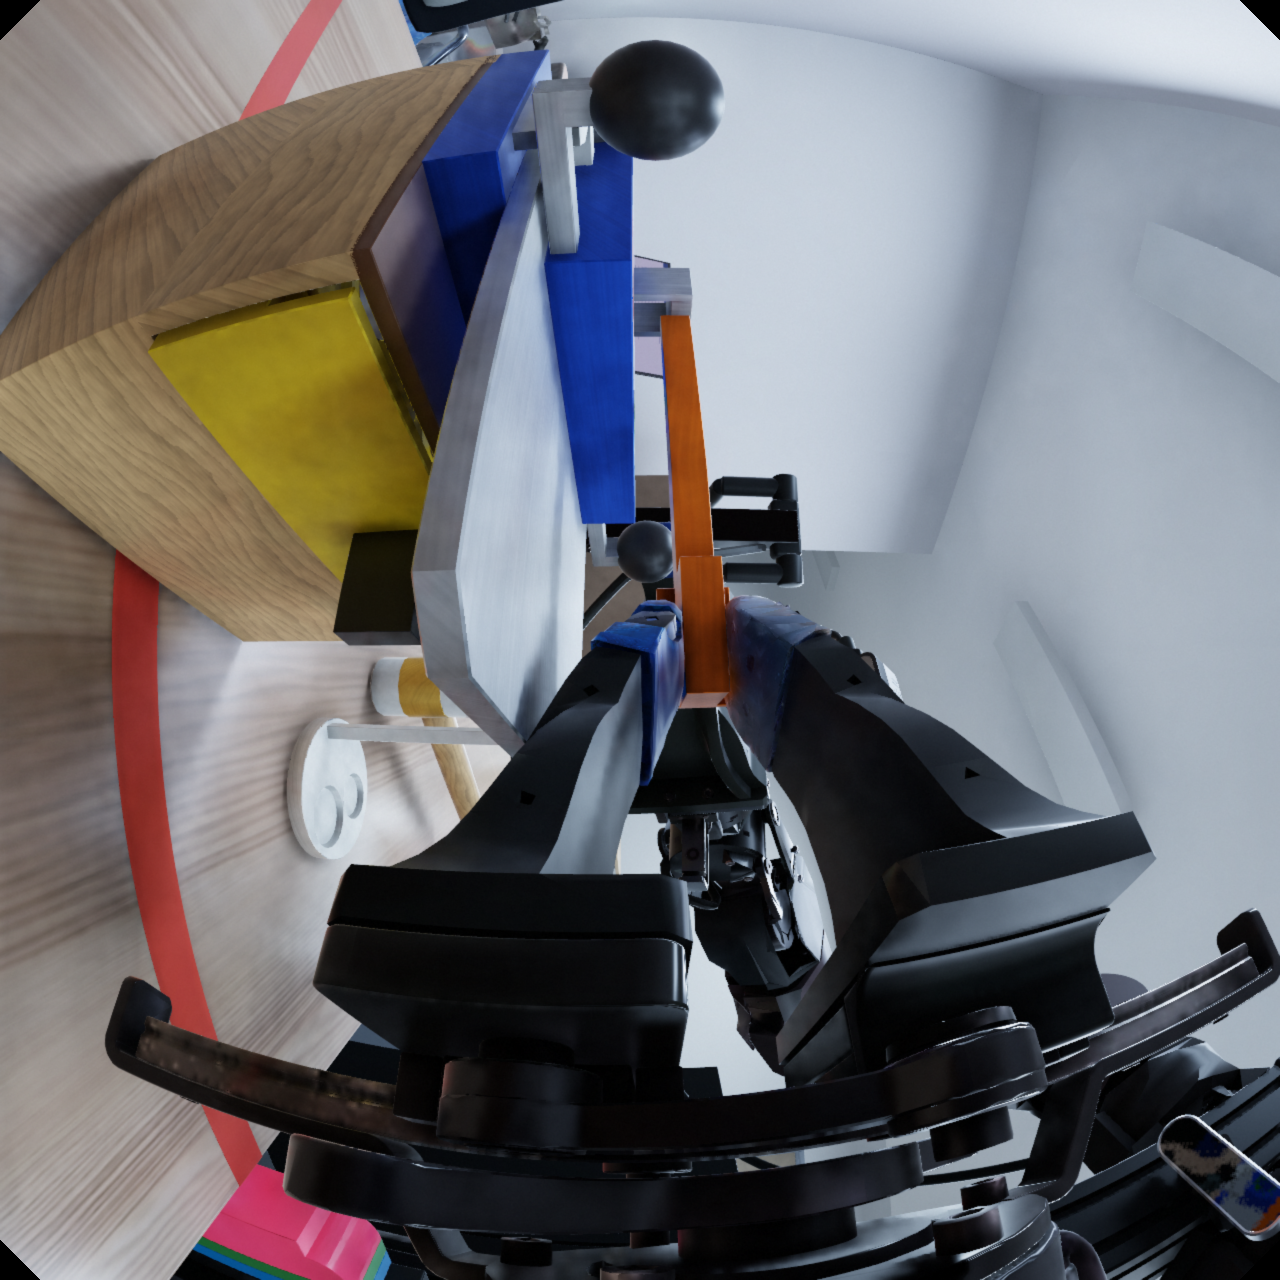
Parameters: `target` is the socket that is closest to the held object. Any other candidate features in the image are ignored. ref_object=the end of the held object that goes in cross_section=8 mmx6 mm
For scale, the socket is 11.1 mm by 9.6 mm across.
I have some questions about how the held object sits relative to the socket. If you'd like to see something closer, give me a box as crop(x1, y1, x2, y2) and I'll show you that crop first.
crop(590, 250, 740, 400)
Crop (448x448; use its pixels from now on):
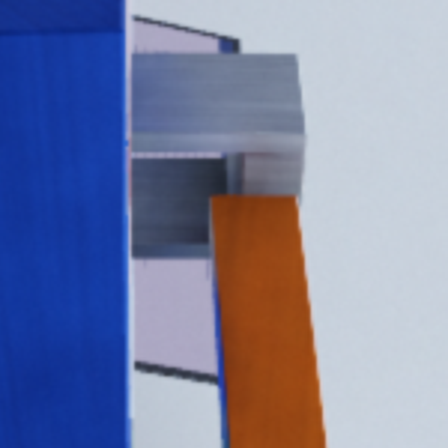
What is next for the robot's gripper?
Tilt the held object's rear end 8 degrees nearer to the camera, pivoting on its leading end. Move the held object 7.3 mm to the left. Then guide it straight in.
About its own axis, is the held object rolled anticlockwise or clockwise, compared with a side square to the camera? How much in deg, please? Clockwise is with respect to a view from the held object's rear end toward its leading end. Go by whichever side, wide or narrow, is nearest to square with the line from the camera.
Clockwise, 5 degrees
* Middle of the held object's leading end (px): (252, 210)
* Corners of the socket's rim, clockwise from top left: (111, 156), (236, 156), (232, 236), (112, 236)
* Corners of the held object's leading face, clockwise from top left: (209, 192), (298, 192), (294, 229), (208, 229)
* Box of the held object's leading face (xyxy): [208, 192, 298, 229]
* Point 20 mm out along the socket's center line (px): (176, 334)
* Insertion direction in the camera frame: [-0.01, -0.93, 0.37]
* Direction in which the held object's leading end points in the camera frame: [-0.03, -0.97, 0.23]
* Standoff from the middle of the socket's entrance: 3.4 mm
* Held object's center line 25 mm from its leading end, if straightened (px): (265, 392)
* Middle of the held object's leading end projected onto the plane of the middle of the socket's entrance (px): (251, 189)
